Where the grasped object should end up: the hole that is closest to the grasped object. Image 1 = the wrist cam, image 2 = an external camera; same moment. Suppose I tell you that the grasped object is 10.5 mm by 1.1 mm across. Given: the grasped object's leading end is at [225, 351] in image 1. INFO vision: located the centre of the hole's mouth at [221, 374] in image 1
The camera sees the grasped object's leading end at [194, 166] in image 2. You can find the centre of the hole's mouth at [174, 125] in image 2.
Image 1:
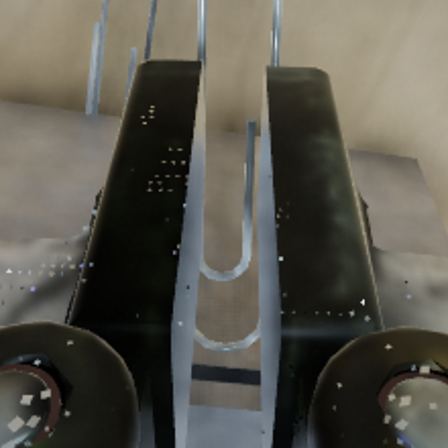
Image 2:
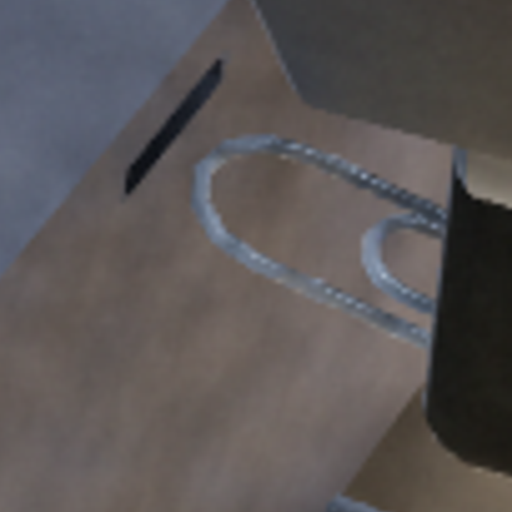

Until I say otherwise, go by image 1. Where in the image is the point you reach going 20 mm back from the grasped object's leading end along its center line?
[229, 207]
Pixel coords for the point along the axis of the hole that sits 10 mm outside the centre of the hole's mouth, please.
[235, 319]
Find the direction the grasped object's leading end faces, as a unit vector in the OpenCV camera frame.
[-0.03, 0.96, 0.28]
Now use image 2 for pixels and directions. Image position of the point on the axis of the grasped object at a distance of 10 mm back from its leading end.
[356, 242]
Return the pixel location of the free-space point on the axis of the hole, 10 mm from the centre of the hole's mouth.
[334, 185]
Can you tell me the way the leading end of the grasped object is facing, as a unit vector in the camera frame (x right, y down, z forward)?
[-0.91, -0.42, -0.03]
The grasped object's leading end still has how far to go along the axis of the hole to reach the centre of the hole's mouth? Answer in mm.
1.5 mm
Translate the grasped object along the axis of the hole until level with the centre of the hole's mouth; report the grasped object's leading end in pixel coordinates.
[171, 157]
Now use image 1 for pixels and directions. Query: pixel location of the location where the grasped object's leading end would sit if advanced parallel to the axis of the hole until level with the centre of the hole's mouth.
[223, 359]
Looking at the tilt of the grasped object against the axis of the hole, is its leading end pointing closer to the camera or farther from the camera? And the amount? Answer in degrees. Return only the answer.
12.5° closer
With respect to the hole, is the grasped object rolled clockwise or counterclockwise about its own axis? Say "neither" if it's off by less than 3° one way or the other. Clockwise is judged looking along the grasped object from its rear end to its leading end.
neither
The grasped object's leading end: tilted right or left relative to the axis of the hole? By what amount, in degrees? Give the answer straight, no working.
11.0° right
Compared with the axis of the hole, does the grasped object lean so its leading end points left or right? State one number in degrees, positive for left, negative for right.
-11.0
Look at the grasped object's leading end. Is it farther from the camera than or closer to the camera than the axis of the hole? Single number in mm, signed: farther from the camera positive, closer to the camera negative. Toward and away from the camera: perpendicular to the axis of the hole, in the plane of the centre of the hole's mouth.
2.2
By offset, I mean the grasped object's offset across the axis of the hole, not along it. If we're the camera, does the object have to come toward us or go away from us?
toward us
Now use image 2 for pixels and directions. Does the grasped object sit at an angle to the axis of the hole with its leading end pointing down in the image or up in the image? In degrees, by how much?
4.3° up
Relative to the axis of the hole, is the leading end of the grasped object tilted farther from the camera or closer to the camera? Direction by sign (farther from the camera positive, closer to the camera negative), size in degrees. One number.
-16.0
